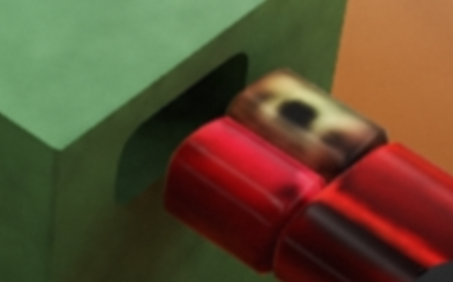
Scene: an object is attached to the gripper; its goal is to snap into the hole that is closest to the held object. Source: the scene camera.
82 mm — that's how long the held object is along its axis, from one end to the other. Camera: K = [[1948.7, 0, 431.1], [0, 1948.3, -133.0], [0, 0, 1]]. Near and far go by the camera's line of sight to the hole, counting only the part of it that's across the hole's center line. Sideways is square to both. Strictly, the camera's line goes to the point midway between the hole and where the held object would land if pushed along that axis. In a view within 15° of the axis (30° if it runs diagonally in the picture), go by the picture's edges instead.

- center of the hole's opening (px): (183, 126)
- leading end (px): (218, 130)
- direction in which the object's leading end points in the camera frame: [-0.81, -0.44, 0.39]
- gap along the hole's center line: 2.2 mm
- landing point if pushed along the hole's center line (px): (202, 120)
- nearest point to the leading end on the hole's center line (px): (199, 135)
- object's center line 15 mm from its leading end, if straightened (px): (326, 197)
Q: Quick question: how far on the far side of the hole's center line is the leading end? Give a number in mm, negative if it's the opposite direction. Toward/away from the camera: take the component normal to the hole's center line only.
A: 3.5
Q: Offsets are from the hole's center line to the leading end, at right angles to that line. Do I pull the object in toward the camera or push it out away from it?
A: Pull it in toward the camera, 3.5 mm.
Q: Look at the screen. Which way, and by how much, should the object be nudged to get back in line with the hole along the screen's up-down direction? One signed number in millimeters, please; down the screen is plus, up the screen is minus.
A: +1.6 mm
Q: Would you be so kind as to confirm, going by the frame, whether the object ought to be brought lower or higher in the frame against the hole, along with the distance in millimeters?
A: Lower, 1.6 mm
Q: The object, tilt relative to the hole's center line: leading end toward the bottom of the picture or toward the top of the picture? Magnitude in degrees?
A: 0°
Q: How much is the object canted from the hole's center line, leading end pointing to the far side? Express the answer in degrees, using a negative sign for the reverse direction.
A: 1
